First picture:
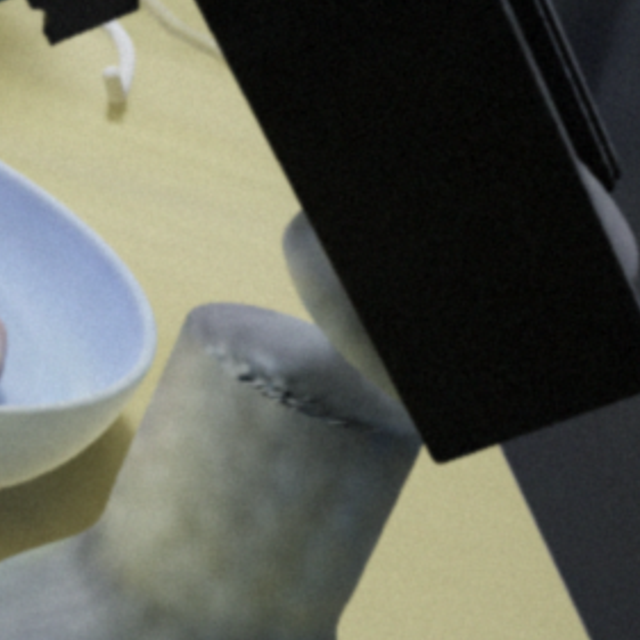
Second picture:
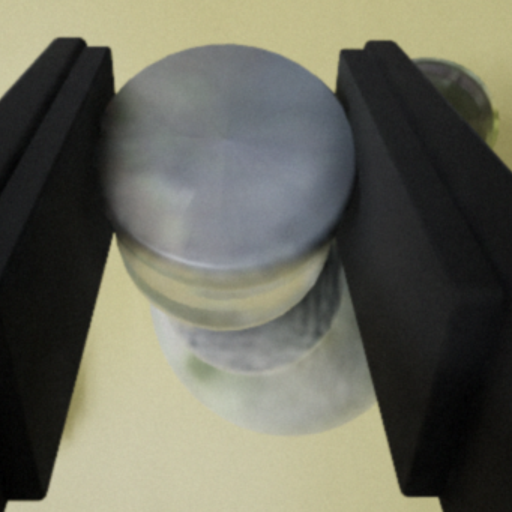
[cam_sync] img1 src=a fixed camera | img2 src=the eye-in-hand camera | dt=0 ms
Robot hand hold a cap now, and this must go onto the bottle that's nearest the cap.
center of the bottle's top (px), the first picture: (309, 368)
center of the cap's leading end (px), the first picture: (385, 327)
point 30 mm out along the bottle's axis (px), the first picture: (428, 103)
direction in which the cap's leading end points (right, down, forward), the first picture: [-0.58, 0.66, 0.48]
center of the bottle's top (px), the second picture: (249, 272)
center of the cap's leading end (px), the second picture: (224, 224)
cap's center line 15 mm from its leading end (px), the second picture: (225, 172)
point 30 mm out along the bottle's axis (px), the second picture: (207, 257)
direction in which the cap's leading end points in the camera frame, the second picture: [-0.02, 0.57, 0.82]
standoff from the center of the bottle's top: 5.9 mm
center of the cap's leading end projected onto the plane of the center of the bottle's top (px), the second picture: (231, 229)
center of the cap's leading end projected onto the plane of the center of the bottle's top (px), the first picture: (362, 377)

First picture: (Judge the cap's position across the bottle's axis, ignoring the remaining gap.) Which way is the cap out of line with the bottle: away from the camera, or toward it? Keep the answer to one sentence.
It is out of line away from the camera.

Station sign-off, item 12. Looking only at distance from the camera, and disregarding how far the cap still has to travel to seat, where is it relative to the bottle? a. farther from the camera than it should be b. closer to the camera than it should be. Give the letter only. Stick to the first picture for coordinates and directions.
a

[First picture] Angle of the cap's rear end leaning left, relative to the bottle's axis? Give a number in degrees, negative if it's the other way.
-18

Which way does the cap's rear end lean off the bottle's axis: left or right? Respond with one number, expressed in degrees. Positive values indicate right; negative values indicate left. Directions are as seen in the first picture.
18

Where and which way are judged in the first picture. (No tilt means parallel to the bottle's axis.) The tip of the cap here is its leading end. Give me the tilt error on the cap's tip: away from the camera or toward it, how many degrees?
Away from the camera, 6°

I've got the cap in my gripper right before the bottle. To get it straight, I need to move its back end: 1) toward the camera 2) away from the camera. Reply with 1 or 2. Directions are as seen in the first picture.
2

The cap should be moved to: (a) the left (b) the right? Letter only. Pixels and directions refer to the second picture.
b
